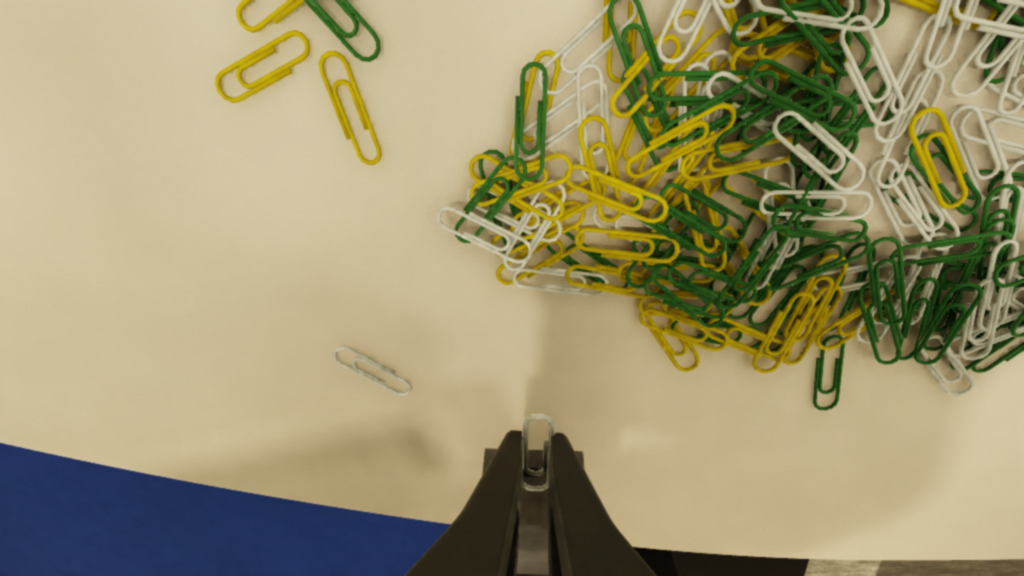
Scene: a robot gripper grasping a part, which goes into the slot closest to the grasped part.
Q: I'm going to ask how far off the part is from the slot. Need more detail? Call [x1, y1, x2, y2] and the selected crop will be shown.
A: [440, 390, 620, 570]
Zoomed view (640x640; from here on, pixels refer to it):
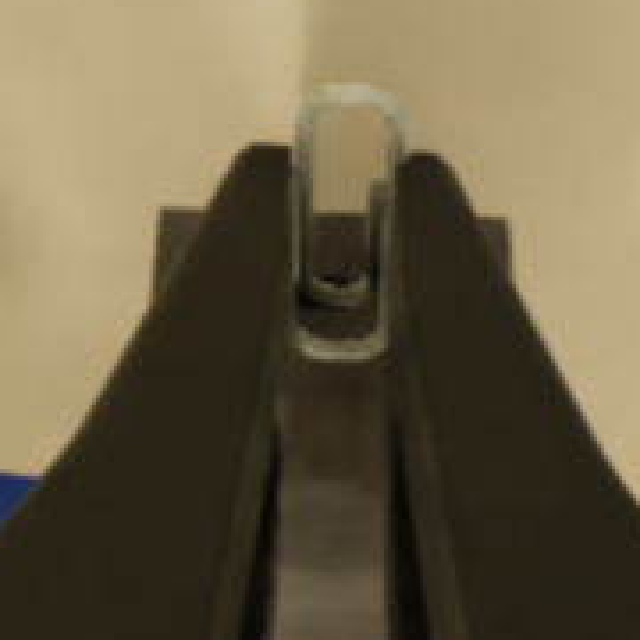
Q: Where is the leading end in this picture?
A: (336, 357)
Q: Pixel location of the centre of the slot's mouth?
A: (286, 290)
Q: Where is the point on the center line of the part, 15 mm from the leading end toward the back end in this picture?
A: (340, 229)
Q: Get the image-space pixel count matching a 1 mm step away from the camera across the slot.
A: 13.0
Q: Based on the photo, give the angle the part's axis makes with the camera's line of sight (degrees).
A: 30.2
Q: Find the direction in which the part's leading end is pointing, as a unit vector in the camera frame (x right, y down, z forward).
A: [0.01, 0.81, 0.59]
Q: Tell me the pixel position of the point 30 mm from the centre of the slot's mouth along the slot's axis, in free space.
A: (281, 60)
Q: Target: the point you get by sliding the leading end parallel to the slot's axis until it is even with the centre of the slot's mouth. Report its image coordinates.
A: (336, 378)
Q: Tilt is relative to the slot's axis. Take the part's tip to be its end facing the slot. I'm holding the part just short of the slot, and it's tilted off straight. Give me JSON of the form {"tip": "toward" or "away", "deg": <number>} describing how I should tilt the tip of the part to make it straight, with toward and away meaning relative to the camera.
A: {"tip": "away", "deg": 5.9}
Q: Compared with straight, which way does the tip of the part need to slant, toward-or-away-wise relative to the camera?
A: Away from the camera
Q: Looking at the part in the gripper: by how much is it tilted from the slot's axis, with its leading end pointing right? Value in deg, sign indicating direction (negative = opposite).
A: -0.5
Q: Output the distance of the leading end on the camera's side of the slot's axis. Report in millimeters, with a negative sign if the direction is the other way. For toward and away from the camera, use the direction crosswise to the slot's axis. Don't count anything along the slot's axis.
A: 6.4
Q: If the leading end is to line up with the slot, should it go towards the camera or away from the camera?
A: Away
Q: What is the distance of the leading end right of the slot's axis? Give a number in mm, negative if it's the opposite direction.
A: 3.6
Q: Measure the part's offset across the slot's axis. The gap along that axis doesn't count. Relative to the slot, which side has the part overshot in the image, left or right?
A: Right
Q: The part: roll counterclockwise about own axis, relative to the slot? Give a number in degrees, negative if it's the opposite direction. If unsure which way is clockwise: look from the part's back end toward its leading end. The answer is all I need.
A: -2.2
